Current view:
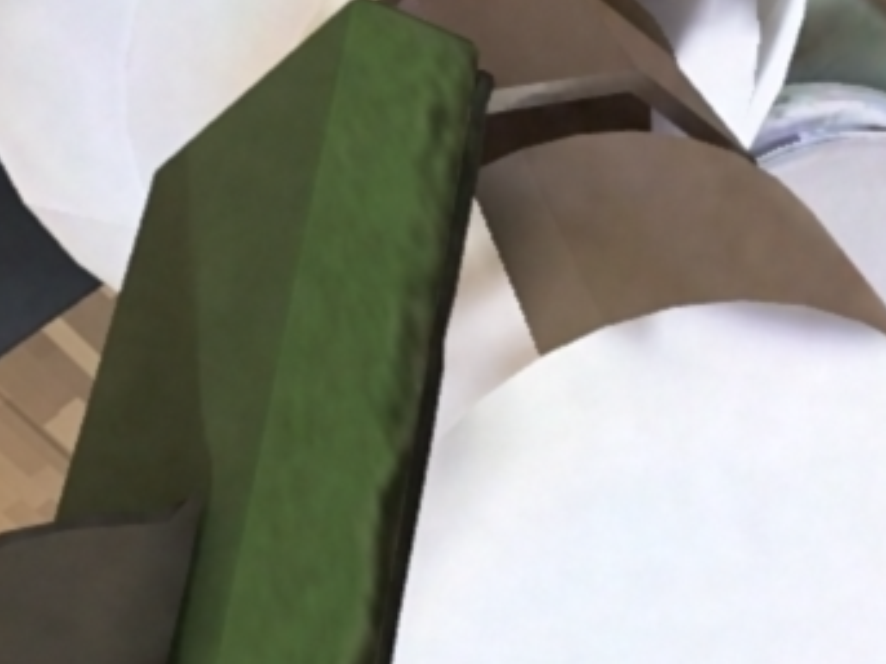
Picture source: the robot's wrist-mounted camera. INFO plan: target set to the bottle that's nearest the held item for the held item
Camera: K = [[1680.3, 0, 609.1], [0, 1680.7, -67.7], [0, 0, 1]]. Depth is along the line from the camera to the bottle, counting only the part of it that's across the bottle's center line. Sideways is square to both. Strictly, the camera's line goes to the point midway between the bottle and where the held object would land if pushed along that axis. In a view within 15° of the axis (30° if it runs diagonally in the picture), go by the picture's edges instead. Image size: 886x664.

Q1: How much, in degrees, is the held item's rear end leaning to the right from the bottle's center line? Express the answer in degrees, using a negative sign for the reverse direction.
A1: -2
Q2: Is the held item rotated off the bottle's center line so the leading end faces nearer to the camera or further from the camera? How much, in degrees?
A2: 1° further
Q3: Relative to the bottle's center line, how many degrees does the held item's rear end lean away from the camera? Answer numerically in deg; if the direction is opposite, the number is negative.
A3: -1
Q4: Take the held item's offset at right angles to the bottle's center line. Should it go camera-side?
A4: Yes.
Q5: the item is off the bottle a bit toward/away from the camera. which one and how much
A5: away, 4 mm
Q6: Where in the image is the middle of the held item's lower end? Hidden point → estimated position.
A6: (592,387)
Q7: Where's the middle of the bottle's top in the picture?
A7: (558,273)
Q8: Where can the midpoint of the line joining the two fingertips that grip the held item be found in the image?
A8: (656,243)
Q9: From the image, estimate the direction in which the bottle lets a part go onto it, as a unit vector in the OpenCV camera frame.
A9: [-0.29, -0.32, 0.90]
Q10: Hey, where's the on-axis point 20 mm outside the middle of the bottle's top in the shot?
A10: (663,474)
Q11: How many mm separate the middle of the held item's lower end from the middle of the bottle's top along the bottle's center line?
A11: 6 mm
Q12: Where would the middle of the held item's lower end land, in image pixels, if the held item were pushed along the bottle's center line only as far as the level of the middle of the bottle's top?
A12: (564,331)
